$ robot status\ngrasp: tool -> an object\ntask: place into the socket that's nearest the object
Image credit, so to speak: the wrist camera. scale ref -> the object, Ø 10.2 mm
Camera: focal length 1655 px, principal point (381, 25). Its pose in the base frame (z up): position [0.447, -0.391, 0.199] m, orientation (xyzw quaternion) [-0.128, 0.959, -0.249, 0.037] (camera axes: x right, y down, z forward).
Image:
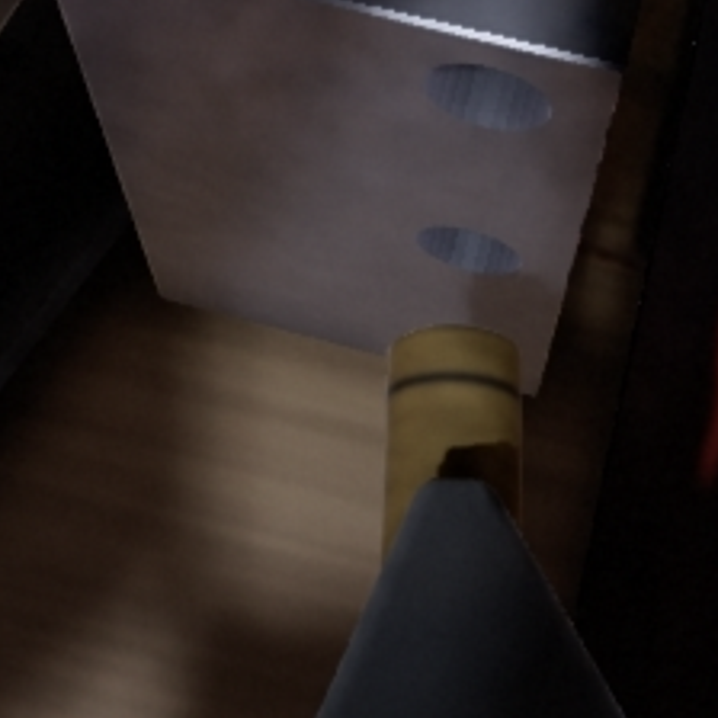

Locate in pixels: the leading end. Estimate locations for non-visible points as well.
(454, 334)
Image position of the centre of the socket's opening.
(486, 97)
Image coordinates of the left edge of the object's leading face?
(389, 330)
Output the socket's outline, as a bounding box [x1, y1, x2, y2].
[422, 63, 551, 130]
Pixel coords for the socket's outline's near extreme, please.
(493, 67)
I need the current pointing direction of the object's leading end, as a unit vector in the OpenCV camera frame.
[0.03, -0.84, 0.54]
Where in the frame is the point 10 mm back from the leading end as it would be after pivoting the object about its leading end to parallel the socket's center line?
(421, 458)
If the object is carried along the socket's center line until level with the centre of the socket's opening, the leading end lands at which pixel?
(512, 110)
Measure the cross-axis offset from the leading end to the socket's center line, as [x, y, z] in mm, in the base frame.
[2.3, 0.0, 1.2]
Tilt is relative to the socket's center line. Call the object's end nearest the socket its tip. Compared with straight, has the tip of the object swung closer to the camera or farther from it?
farther
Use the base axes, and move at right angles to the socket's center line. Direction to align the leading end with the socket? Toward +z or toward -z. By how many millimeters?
+z, 1 mm
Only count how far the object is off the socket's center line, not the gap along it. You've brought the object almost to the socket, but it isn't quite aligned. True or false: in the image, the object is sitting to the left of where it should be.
False
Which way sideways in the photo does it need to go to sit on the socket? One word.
left
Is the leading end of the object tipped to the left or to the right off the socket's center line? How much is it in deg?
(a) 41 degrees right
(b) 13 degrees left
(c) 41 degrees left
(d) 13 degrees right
b
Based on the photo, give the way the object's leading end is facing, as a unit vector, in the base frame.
[0.23, -0.97, -0.07]
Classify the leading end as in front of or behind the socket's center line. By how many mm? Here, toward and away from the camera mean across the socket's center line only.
behind, 1 mm
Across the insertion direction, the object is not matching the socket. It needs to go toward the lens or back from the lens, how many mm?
Toward the lens, 1 mm.
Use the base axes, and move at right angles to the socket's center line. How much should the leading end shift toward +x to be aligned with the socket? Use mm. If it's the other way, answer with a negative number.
+2
